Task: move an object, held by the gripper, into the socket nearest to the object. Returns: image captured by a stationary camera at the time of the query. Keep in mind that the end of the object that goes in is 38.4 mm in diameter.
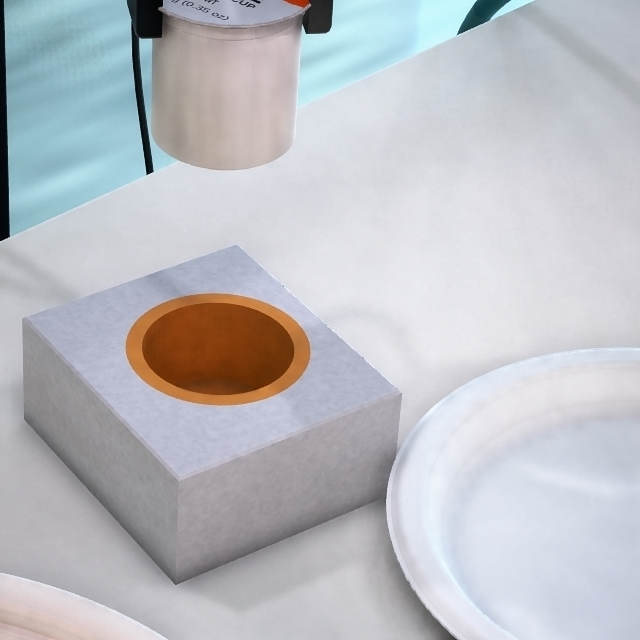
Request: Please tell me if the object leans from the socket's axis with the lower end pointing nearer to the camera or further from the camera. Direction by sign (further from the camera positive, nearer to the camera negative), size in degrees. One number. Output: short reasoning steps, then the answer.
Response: Lower end at (223, 134)
30 mm back along its center line: (227, 35)
If it were straight, that would be at (227, 36)
The difference has a component of 1.1 px further from the camera
At about 1.95 px/mm, that's 1.1 / 1.95 = 0.6 mm
Its upper end leans asin(0.6 / 30) = 1° that way, so its lower end points nearer to the camera
Answer: -1

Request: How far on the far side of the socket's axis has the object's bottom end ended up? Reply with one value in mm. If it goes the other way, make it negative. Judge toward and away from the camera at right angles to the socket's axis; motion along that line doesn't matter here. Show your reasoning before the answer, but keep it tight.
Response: Lower end at (223, 134), socket at (218, 347)
Gap along the axis ≈ 64.5 mm
Pushed straight in, it lands at (215, 329)
Its miss has a component of 18.4 px further from the camera
Scale that way ≈ 2.16 px/mm
Offset = 18.4 / 2.16 = 8.5 mm
Answer: 8.5

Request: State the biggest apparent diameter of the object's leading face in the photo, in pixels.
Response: 144

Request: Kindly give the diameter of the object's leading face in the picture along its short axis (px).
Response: 75

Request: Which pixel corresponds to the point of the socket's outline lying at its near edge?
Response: (216, 395)

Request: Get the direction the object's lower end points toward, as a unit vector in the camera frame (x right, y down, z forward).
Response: [-0.06, 0.81, 0.58]
